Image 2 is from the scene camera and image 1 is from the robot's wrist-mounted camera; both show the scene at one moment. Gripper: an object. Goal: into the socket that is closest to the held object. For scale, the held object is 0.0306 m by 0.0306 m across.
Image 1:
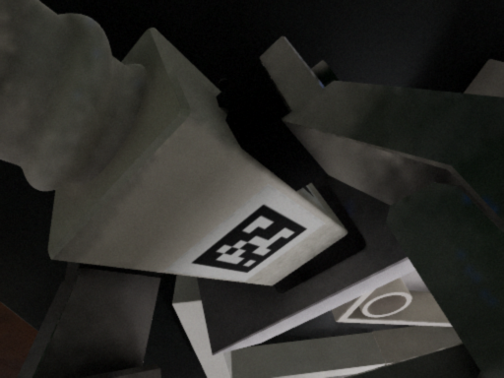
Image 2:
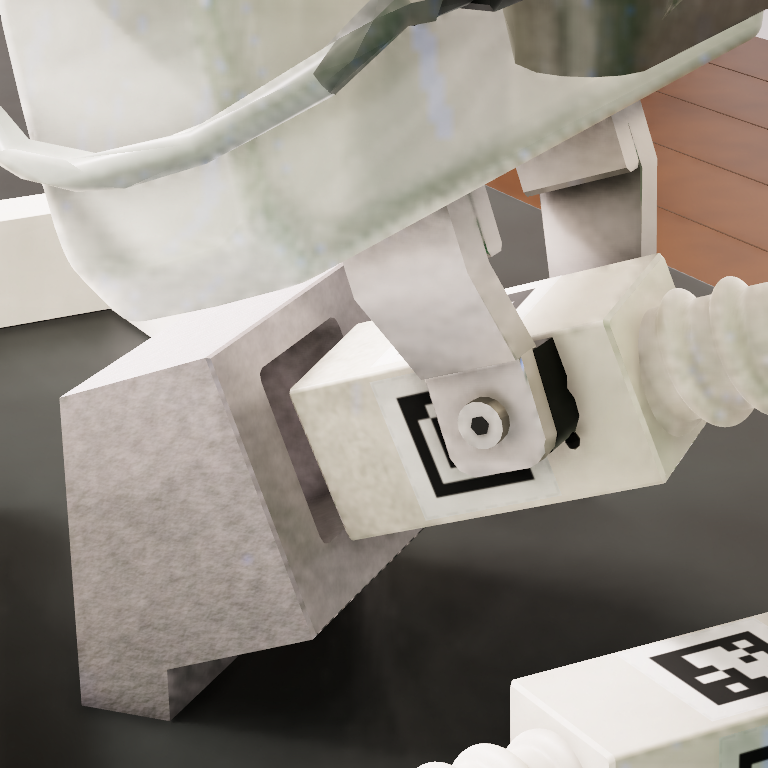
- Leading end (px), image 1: [286, 223]
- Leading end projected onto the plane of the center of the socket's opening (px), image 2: [337, 434]
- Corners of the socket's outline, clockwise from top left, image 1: [247, 213], [315, 163], [369, 246], [278, 295]
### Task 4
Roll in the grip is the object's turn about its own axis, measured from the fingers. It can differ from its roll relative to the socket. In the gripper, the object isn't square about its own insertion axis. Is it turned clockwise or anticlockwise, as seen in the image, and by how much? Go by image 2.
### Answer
anticlockwise, 8°
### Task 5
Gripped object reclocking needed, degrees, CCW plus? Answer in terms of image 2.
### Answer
-8°
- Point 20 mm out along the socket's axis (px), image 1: [264, 213]
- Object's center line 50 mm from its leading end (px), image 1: [167, 160]
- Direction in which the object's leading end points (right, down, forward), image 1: [0.57, 0.34, 0.75]
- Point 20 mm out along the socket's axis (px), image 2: [426, 403]
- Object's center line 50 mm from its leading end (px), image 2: [599, 379]
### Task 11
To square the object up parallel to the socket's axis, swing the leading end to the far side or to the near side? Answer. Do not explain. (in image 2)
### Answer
Near side
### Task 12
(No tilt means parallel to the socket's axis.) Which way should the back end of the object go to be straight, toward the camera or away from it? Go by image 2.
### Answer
Away from the camera, by 3°.
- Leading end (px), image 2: [352, 430]
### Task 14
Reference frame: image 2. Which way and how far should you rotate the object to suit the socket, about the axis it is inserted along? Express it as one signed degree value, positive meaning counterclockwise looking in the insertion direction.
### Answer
-5°
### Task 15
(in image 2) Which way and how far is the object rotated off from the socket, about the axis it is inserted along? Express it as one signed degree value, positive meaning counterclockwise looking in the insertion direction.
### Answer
+5°
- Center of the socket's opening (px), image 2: [329, 427]
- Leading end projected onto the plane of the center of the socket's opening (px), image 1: [290, 225]
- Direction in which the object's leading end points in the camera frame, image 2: [-0.84, 0.19, 0.51]
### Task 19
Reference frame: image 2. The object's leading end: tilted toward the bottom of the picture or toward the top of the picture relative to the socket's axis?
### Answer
Up
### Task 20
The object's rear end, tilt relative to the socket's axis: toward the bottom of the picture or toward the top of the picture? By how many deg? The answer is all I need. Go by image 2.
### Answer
Down, 2°
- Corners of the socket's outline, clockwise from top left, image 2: [257, 371], [334, 314], [396, 480], [323, 547]
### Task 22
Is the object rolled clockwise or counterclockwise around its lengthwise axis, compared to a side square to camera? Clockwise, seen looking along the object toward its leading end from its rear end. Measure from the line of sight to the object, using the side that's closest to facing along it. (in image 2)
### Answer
Counterclockwise
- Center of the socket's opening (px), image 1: [297, 227]
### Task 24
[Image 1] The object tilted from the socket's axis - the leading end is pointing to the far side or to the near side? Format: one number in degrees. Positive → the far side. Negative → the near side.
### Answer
1
